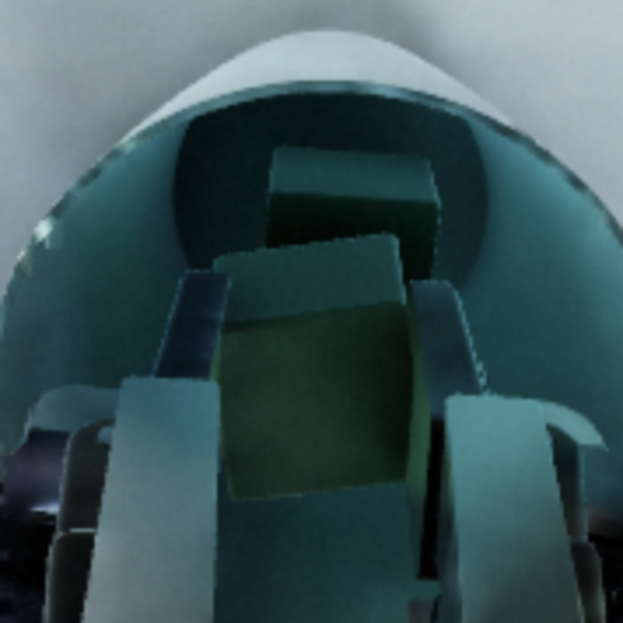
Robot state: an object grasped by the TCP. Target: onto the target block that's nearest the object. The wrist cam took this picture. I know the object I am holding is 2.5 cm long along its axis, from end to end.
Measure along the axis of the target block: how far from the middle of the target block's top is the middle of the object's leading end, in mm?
11 mm

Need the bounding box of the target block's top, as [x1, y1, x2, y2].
[255, 191, 442, 362]

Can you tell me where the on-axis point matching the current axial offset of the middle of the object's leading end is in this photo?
(349, 307)

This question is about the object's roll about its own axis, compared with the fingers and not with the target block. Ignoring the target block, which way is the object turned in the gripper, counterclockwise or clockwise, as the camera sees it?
It's turned counterclockwise in the gripper.

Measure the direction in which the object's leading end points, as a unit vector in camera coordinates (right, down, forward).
[0.09, -0.18, 0.98]

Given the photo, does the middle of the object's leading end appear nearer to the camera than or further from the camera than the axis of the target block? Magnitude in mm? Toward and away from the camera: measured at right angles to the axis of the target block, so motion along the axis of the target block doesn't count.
3 mm further

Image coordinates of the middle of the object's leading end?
(316, 325)

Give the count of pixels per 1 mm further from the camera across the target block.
6.3

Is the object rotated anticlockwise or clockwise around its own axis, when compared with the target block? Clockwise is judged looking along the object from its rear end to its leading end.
Anticlockwise

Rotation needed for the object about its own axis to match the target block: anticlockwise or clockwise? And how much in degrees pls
13° clockwise

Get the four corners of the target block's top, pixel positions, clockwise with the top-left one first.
(267, 191), (442, 203), (423, 362), (255, 350)

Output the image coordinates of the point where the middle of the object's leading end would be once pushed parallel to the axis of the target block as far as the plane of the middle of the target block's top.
(317, 295)

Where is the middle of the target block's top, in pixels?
(347, 279)

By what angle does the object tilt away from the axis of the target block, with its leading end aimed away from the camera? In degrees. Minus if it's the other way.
-1

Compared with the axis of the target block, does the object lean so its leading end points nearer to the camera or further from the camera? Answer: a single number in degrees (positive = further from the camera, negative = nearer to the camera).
-1

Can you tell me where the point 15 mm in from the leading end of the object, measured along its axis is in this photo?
(315, 372)

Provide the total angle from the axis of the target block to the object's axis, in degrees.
1
